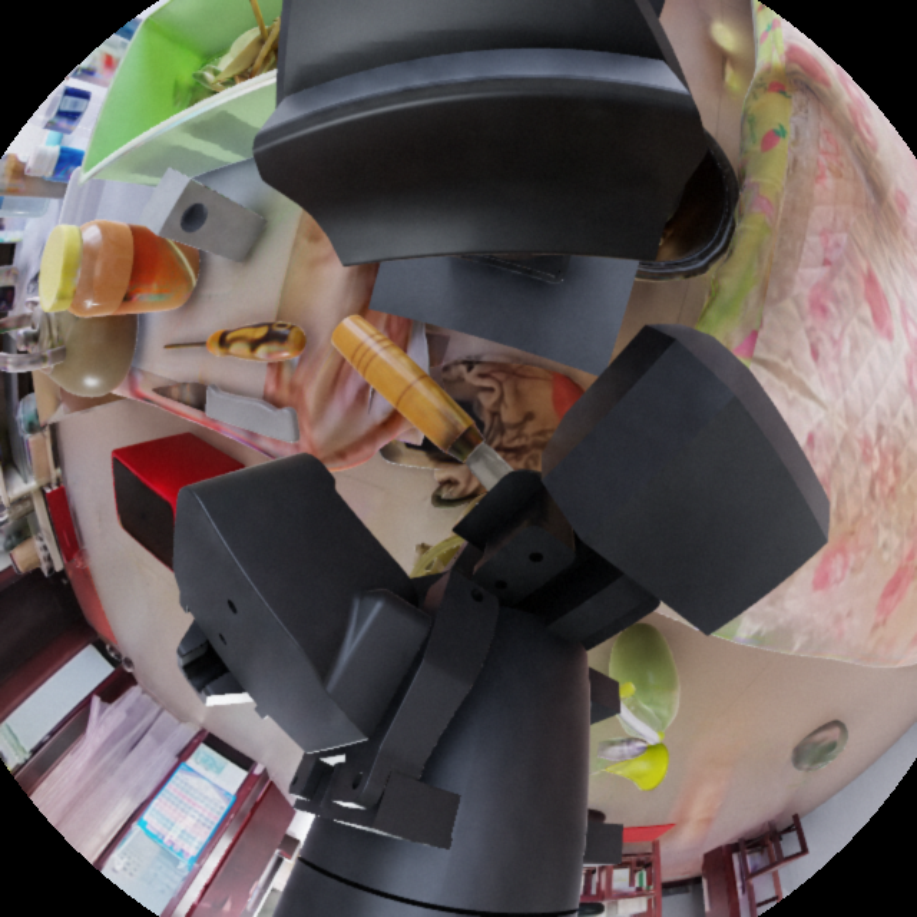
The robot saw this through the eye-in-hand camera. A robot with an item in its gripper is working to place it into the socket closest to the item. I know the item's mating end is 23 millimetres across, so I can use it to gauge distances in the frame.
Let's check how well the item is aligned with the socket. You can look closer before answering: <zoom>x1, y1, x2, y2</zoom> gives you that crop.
<zoom>90, 140, 490, 540</zoom>
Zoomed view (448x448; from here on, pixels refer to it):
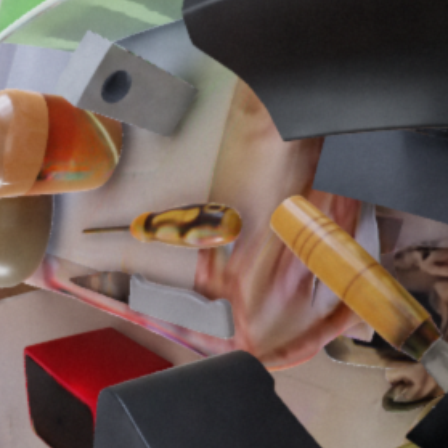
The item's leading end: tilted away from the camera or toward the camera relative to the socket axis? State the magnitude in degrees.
9° away
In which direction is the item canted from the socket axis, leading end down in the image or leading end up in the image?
Up
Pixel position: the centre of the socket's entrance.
(116, 86)
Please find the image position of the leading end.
(287, 213)
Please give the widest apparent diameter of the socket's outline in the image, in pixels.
38
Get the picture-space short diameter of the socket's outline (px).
25
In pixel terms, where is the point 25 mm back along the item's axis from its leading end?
(321, 245)
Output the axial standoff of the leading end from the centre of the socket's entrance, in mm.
167.0
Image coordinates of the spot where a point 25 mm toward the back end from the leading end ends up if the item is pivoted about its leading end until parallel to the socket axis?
(326, 242)
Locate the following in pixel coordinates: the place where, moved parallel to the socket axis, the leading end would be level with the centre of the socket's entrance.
(112, 86)
